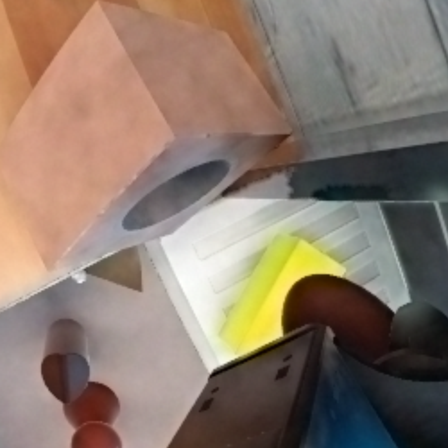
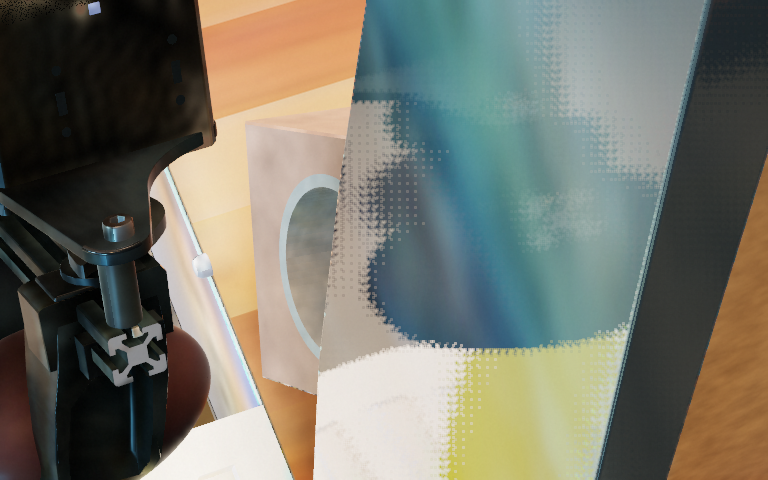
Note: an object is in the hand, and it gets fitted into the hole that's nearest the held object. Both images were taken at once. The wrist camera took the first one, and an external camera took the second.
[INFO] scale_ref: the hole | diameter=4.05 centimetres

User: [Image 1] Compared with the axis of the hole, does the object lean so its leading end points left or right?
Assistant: left

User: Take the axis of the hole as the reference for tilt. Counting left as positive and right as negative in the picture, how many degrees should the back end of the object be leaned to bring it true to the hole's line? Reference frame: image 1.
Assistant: 4.2°

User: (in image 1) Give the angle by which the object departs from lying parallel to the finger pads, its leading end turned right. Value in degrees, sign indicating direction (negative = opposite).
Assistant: -5.4

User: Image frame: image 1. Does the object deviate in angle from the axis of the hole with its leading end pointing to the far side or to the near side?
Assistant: near side

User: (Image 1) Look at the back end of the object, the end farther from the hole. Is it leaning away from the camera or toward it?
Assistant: Away

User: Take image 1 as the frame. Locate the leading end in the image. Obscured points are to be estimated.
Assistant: (297, 280)

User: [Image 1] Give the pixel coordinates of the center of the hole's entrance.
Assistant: (177, 196)

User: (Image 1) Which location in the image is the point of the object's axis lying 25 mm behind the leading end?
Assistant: (342, 341)

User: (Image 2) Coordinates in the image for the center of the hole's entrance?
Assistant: (331, 273)

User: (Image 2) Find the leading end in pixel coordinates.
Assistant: (203, 358)

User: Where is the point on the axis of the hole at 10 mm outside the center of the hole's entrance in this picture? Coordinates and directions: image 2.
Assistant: (294, 280)

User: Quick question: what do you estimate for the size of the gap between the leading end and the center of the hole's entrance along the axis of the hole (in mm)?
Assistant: 43.5 mm

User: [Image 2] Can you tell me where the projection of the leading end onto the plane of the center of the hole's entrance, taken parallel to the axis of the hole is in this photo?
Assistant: (371, 324)

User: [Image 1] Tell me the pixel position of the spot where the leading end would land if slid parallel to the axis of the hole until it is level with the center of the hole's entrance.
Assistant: (225, 165)
